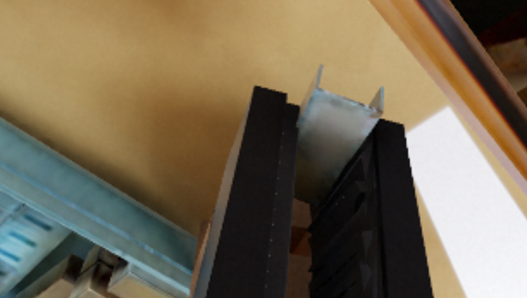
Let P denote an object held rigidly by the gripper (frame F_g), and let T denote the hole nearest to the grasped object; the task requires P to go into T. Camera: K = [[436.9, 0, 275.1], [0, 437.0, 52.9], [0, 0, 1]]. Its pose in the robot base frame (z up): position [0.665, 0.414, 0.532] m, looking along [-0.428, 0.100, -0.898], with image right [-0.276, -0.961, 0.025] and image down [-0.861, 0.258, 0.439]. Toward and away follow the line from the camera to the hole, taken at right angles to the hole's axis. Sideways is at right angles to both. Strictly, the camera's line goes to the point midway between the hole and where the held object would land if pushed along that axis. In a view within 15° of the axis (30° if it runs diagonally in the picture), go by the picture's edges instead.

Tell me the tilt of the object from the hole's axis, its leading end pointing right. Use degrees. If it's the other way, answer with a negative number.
-0.9

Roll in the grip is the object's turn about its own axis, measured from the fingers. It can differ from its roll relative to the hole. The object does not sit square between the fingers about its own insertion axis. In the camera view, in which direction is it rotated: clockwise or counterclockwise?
Clockwise
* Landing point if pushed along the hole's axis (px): (272, 223)
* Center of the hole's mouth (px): (284, 238)

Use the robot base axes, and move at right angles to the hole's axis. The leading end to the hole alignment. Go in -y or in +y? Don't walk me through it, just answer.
-y

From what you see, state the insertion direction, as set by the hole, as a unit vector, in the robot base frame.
[-0.82, 0.49, -0.29]
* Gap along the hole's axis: 19 mm
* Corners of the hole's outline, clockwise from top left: (260, 220), (309, 228), (309, 257), (258, 248)

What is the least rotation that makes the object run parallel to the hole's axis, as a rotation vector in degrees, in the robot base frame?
[0, 1, 1]

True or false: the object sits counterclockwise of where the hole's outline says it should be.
False.
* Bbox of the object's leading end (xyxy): [265, 164, 321, 206]
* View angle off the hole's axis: 28.6°

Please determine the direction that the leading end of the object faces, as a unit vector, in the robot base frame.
[-0.81, 0.50, -0.30]
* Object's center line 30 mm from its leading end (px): (344, 99)

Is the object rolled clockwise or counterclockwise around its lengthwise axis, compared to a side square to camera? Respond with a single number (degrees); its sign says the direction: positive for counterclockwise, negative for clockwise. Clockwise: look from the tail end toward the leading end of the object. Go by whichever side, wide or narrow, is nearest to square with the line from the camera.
15.6
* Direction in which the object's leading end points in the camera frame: [-0.26, 0.70, 0.66]
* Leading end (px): (293, 184)

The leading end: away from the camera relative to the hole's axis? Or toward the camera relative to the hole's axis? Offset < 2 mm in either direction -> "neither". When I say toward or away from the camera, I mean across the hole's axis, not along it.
neither
